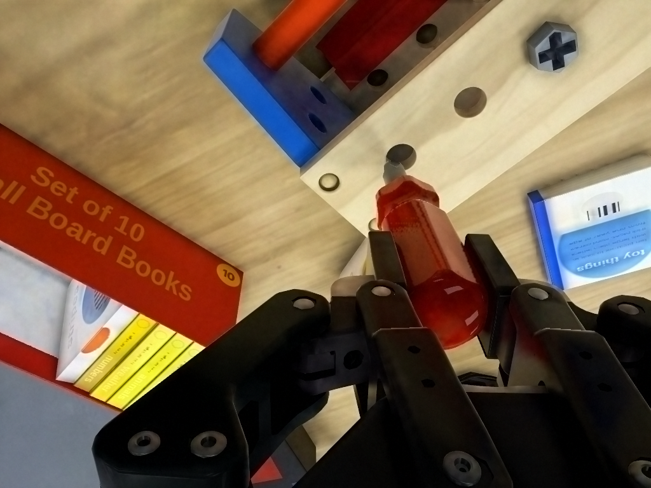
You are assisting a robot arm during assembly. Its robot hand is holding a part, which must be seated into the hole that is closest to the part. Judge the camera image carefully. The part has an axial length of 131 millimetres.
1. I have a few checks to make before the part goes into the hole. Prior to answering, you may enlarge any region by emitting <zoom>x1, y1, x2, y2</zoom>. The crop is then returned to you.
<zoom>320, 120, 430, 230</zoom>
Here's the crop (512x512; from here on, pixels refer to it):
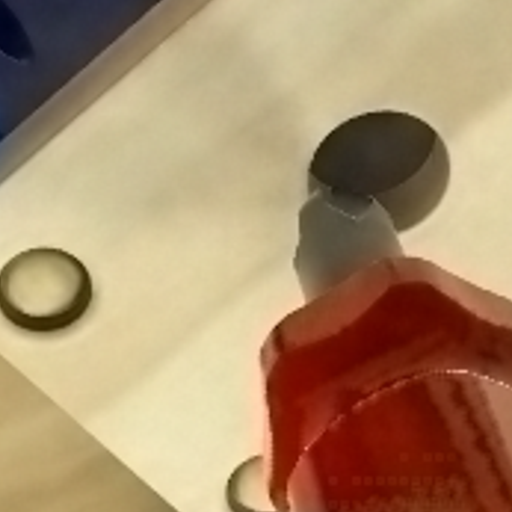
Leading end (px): (328, 204)
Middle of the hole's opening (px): (379, 175)
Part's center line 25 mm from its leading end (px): (358, 286)
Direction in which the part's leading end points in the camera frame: [0.00, -0.44, 0.90]
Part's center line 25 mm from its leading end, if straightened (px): (359, 333)
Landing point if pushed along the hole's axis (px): (321, 174)
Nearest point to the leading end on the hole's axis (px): (387, 205)

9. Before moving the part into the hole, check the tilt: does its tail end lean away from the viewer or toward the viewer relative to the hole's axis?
Toward

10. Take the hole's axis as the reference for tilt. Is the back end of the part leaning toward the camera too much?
Yes

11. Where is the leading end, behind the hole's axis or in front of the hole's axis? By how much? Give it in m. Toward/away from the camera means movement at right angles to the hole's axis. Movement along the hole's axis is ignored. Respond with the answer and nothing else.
0.0020 m in front

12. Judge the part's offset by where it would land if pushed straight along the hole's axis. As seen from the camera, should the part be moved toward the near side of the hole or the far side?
far
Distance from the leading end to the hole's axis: 0.0061 m
